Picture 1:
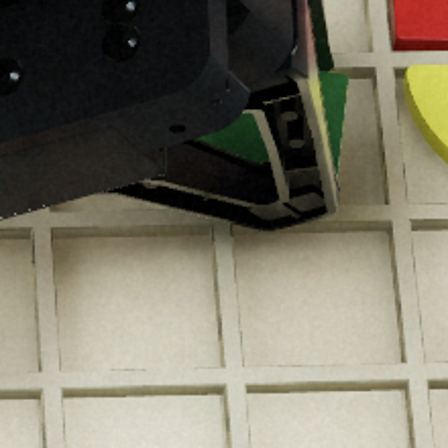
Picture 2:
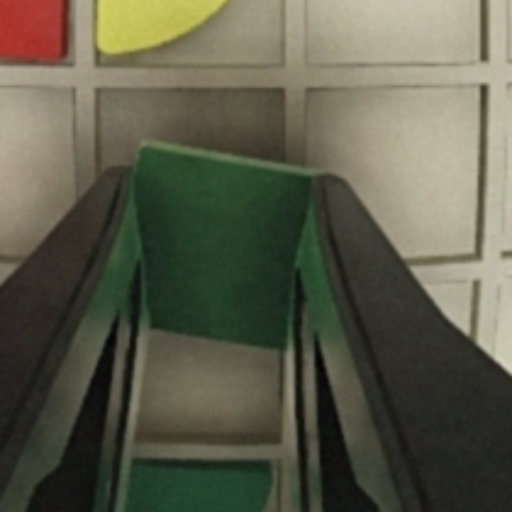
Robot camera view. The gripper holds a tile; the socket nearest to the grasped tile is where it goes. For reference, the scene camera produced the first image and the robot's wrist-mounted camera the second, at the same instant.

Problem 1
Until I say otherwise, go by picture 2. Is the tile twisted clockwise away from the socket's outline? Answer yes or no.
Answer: Yes
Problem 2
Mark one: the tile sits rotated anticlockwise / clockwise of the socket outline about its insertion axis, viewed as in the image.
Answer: clockwise
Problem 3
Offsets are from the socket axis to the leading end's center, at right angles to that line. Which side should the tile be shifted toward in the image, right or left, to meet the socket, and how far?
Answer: Left, 4.3 mm
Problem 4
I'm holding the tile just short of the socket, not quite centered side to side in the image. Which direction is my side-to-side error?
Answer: Rightward.
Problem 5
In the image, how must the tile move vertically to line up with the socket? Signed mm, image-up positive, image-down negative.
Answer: +7.4 mm
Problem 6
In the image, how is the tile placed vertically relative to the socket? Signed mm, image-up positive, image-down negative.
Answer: -7.4 mm
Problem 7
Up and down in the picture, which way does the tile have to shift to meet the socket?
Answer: Up
